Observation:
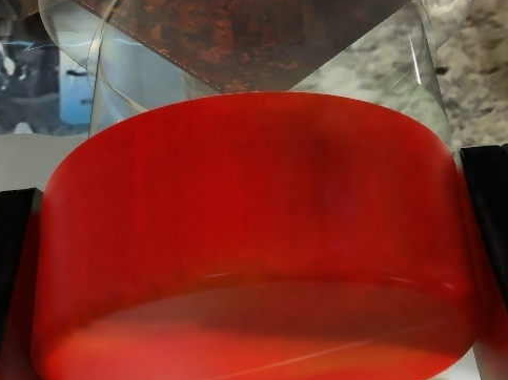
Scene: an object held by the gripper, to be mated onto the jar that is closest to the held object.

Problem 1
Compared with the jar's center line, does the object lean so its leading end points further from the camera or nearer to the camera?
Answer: nearer
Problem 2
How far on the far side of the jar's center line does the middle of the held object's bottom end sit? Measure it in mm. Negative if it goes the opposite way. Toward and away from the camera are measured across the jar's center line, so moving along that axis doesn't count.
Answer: 2.3
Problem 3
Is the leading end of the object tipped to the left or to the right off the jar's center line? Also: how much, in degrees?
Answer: left, 0.5 deg
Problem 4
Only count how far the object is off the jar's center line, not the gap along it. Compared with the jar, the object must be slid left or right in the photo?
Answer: Right
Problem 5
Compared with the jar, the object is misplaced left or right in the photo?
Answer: Left
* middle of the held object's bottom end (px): (252, 210)
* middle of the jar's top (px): (270, 179)
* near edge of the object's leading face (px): (240, 84)
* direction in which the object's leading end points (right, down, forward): [-0.08, -0.86, 0.51]
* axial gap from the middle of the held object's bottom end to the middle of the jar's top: 3.5 mm
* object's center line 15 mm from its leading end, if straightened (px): (258, 307)
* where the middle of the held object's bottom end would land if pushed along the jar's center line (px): (251, 190)
